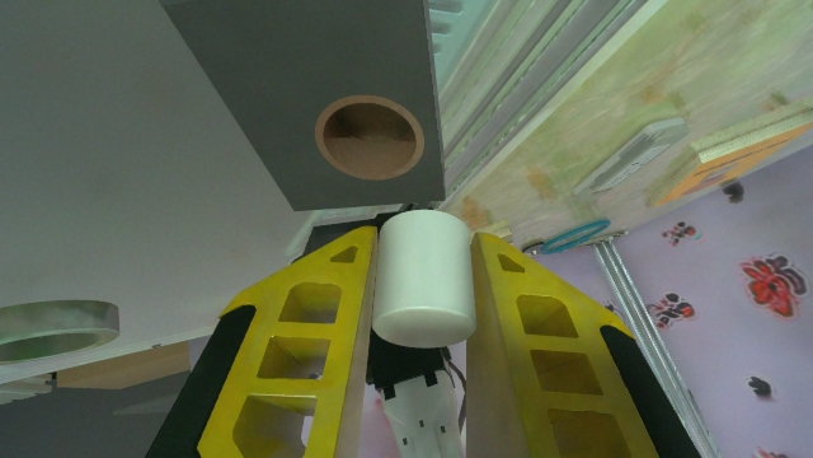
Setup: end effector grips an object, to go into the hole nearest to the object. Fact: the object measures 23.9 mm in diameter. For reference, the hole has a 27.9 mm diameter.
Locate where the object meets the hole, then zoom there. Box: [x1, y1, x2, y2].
[250, 0, 600, 350]
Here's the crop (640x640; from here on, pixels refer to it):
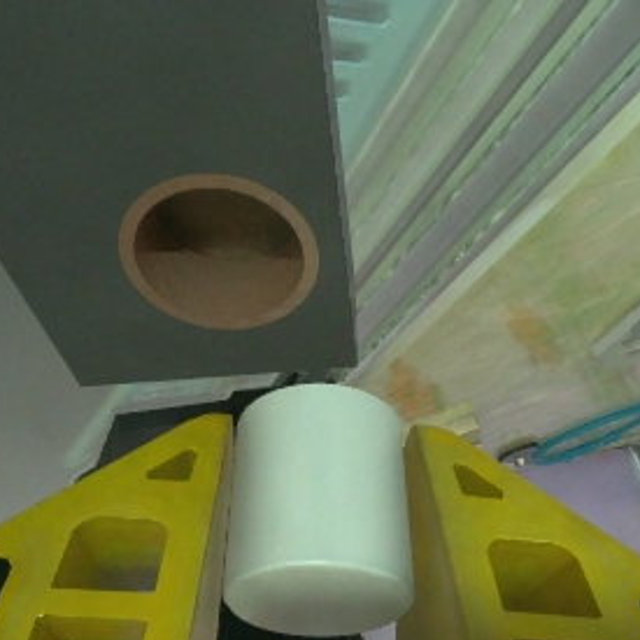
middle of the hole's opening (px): (219, 260)
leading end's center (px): (318, 435)
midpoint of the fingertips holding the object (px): (318, 439)
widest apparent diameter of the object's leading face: 164 px
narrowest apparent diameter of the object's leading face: 94 px
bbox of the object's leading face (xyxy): [237, 383, 400, 477]
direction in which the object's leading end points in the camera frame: [0.03, -0.81, 0.59]
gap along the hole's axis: 29.2 mm
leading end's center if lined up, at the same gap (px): (199, 402)
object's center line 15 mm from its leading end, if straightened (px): (317, 527)
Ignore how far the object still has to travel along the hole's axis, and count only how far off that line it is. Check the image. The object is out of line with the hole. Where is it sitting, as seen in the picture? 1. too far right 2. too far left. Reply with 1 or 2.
1
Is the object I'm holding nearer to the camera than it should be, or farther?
It's farther than it should be.
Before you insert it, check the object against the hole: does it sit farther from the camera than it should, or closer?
Farther
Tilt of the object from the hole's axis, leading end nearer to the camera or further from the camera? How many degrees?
0.6° further
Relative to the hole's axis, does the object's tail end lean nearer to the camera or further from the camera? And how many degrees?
0.6° nearer
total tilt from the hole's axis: 0.8°
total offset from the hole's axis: 18.3 mm
